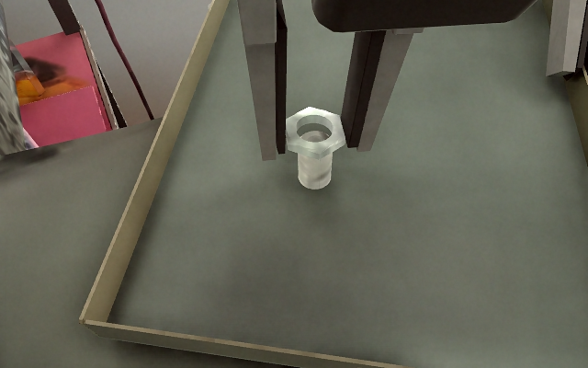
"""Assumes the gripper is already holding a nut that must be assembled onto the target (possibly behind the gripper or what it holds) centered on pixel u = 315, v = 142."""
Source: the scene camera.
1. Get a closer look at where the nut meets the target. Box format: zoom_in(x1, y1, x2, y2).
zoom_in(250, 80, 360, 190)
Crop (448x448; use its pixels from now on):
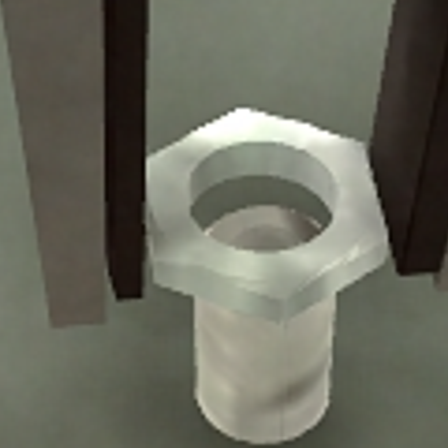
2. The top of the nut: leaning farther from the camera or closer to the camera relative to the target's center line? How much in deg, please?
Farther, 1.8°
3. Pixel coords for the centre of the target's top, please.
(266, 254)
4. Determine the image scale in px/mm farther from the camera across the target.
10.1
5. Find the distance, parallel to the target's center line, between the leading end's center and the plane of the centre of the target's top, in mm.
1.9 mm
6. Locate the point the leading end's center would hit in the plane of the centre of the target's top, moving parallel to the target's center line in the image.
(259, 245)
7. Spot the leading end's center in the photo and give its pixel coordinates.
(260, 228)
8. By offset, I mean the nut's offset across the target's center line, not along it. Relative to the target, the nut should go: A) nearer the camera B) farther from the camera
A
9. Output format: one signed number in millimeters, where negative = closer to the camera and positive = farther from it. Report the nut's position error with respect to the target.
0.9
